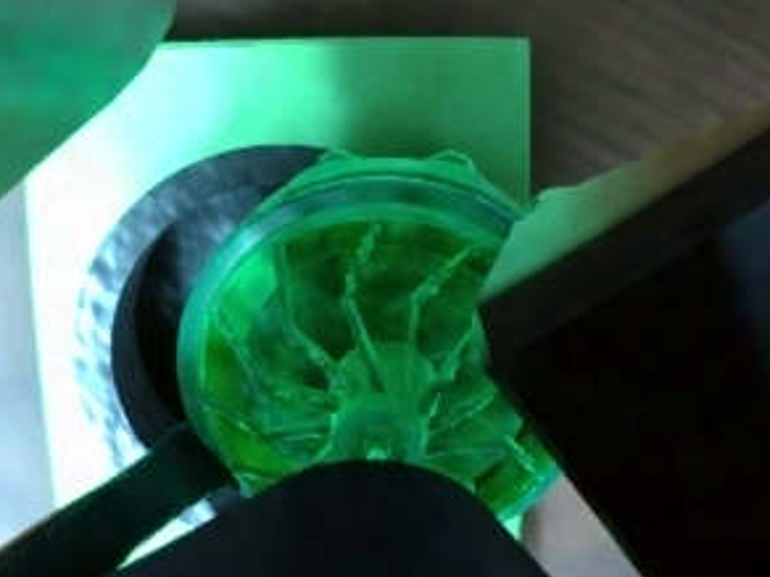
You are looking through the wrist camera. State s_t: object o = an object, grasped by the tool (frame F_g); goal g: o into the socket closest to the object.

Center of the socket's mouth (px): [282, 358]
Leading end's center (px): [394, 312]
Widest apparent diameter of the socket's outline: 344 px
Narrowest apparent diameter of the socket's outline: 330 px
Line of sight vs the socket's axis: 16°
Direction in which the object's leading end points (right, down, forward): [0.11, -0.35, 0.93]
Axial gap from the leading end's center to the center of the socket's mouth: 7.3 mm
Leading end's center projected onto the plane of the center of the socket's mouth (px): [388, 301]
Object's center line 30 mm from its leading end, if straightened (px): [429, 373]
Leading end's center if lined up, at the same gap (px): [282, 372]

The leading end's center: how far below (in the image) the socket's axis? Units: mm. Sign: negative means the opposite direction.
-8.5

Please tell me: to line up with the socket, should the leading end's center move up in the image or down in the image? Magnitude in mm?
Down, 8.5 mm

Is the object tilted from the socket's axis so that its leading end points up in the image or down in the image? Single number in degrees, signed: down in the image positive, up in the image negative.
-12

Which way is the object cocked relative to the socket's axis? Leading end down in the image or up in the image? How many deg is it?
Up, 12°

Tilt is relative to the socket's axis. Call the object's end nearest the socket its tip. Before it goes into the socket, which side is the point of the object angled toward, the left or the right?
It's angled toward the right.

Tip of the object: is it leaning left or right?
Right.
